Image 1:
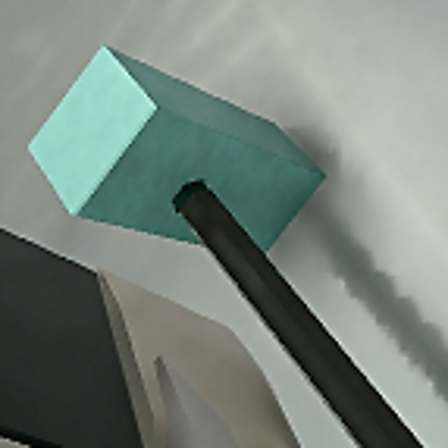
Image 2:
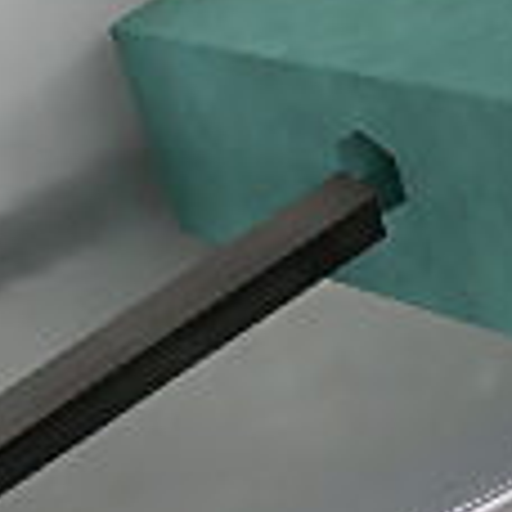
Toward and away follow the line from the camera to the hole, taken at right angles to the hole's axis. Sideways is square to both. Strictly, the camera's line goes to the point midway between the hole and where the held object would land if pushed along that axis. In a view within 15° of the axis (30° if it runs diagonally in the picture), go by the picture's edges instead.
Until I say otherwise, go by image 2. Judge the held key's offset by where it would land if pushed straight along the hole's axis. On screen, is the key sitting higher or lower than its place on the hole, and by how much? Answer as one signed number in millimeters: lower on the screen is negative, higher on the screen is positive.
-2.1 mm

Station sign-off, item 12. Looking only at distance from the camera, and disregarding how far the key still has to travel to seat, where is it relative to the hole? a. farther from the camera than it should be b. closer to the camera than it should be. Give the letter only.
b

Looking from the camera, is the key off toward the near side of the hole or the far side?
Near side
